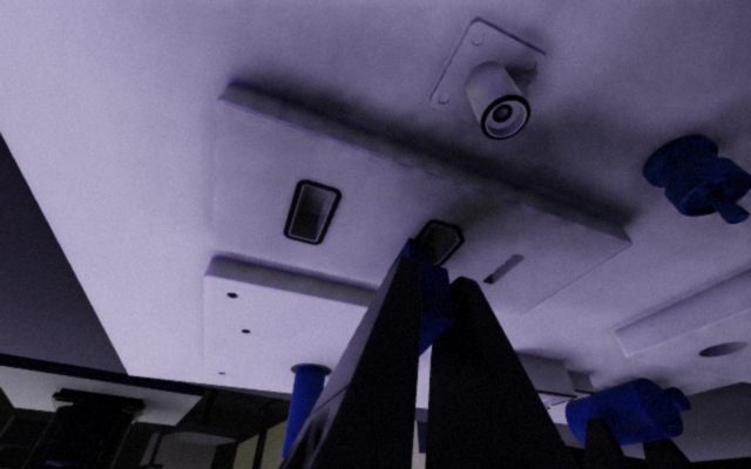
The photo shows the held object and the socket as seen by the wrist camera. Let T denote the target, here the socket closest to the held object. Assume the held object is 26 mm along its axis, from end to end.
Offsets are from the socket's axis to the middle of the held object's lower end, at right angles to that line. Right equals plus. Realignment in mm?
7.4 mm
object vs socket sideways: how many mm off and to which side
7.4 mm, left
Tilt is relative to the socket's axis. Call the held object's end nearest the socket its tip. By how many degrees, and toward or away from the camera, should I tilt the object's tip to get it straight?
8 degrees, toward the camera.
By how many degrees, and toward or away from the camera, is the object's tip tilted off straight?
8 degrees, away from the camera.
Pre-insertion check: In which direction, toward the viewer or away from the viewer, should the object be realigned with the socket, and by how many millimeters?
Toward the viewer, 2.7 mm
